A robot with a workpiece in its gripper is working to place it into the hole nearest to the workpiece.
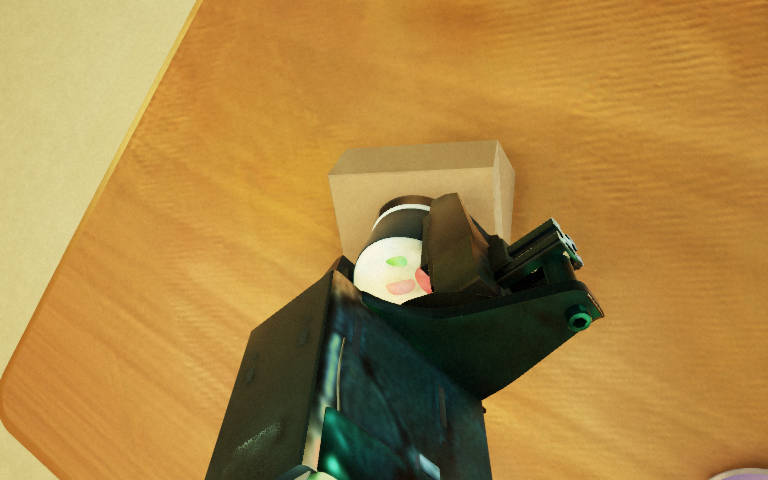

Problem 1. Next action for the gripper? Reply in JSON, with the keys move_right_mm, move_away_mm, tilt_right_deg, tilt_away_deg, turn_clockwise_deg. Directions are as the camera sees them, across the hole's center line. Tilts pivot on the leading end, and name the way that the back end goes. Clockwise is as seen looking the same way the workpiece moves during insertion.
{"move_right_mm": 0.1, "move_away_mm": -0.2, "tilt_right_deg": -1, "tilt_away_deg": 5, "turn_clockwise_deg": 0}

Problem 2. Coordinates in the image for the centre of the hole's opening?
(422, 241)

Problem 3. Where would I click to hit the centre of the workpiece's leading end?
(419, 248)

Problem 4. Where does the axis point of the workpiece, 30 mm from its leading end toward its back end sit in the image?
(407, 292)

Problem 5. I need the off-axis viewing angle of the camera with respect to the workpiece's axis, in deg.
27°

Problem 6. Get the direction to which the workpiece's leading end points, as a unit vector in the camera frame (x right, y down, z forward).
[0.17, -0.42, 0.89]

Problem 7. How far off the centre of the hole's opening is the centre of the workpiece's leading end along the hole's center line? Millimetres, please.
4 mm

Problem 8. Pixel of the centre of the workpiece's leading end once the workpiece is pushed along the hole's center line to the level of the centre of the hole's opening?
(421, 241)

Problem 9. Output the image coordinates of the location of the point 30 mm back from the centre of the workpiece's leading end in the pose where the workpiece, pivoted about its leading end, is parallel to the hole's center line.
(402, 299)

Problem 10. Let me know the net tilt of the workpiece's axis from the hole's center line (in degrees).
6°
